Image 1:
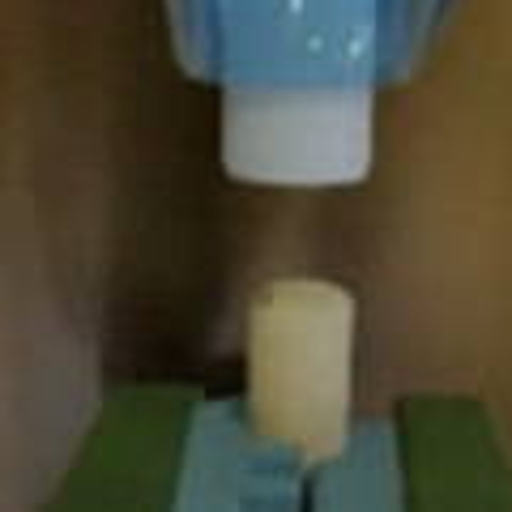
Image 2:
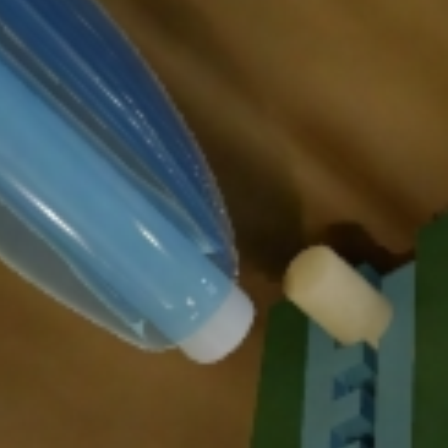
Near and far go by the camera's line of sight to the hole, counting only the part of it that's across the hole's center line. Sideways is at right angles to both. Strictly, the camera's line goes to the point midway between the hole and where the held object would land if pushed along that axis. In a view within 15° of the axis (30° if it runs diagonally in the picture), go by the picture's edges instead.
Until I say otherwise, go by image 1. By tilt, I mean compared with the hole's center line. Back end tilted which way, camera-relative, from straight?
Away from the camera.

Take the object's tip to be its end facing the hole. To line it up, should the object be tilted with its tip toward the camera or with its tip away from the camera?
Tilt it 6° with its tip away from the camera.

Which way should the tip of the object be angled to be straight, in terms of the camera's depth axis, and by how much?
Away from the camera, 6°

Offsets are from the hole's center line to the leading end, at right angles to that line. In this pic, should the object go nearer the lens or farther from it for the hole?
Nearer
